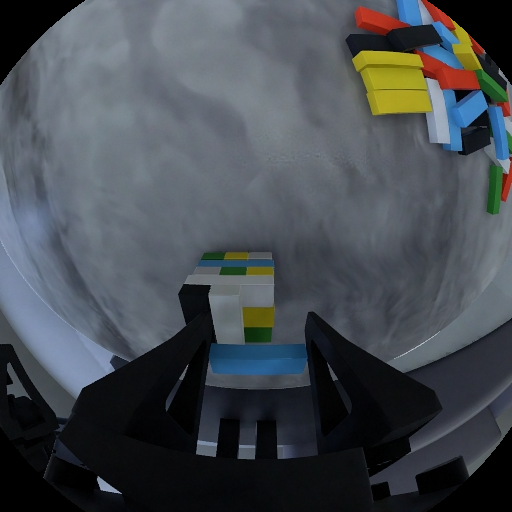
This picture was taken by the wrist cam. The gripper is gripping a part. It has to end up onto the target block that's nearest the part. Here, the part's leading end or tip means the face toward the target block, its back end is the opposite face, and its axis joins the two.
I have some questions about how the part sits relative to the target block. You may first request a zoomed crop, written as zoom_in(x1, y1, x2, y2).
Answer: zoom_in(180, 280, 320, 420)
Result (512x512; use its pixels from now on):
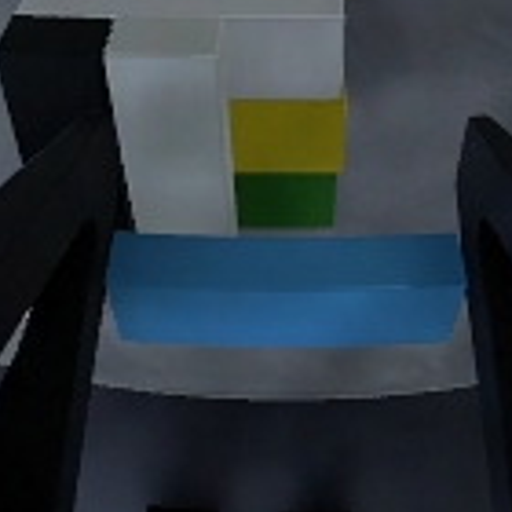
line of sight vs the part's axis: 53°
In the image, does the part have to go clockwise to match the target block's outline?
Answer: No.
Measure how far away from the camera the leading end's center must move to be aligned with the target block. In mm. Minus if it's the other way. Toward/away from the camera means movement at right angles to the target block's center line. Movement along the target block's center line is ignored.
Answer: -8
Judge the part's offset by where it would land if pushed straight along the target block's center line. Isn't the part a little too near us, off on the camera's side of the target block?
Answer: No
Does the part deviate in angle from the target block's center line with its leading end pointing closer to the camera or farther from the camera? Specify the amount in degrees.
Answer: 0°
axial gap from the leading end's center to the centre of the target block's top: 21 mm
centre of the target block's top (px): (288, 140)
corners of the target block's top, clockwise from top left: (226, 103), (347, 102), (345, 174), (232, 175)
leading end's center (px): (285, 267)
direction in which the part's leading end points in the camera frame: [0.00, -0.45, 0.89]
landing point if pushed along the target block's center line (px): (286, 174)
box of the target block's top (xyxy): [226, 102, 347, 175]
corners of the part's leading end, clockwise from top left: (114, 229), (457, 230), (441, 292), (127, 291)
